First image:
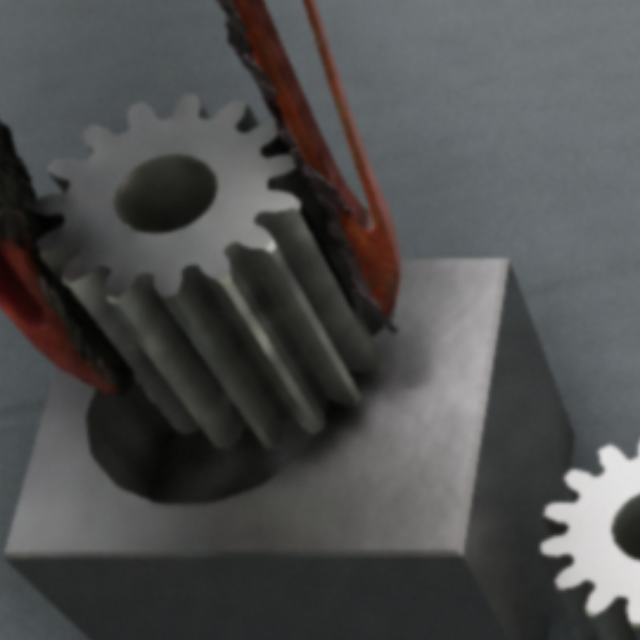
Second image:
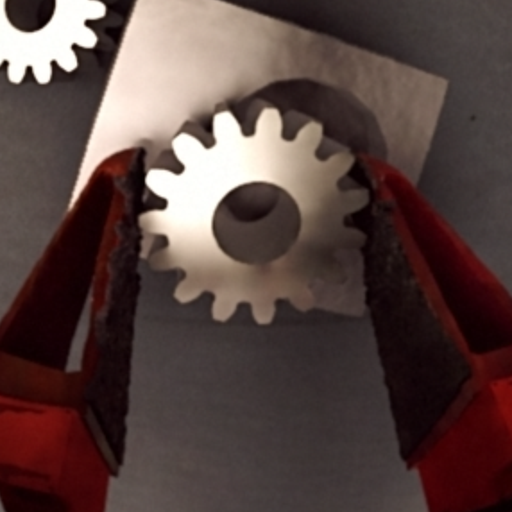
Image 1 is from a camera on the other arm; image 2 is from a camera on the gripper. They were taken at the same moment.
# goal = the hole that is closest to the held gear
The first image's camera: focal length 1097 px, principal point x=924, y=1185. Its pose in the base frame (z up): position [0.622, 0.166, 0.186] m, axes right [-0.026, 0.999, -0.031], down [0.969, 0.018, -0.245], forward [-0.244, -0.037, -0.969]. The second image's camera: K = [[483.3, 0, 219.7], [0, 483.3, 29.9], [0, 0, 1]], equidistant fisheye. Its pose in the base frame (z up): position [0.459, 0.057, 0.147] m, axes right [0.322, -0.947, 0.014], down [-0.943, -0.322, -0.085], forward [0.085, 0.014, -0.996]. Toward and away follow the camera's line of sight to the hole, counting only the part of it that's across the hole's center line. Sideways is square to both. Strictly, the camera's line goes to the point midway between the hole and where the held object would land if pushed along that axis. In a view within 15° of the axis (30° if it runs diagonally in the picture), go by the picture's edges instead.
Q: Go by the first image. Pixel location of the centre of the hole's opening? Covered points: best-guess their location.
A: x=207, y=404
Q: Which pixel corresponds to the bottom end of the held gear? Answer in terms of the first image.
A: x=267, y=354
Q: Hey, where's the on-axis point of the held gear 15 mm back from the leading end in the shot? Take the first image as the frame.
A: x=210, y=265
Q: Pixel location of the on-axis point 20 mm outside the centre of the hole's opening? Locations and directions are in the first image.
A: x=124, y=287
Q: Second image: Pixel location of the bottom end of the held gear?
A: x=246, y=190
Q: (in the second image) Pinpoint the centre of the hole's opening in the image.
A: x=300, y=169
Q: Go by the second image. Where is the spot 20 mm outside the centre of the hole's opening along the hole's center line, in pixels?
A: x=319, y=189
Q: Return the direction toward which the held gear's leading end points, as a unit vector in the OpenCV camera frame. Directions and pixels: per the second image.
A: [-0.01, 0.09, 1.00]
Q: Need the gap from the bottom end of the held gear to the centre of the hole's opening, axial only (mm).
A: 2.5
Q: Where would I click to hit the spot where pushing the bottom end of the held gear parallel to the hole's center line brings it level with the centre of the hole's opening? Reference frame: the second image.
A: x=245, y=188
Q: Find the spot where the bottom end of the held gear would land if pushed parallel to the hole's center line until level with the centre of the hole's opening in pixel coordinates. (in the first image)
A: x=275, y=368
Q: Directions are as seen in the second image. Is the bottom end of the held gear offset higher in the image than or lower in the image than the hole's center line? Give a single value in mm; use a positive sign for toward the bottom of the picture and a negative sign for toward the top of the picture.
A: +4.1
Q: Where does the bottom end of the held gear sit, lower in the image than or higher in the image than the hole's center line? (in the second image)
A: lower
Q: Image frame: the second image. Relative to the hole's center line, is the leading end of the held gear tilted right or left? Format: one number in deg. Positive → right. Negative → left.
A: 0
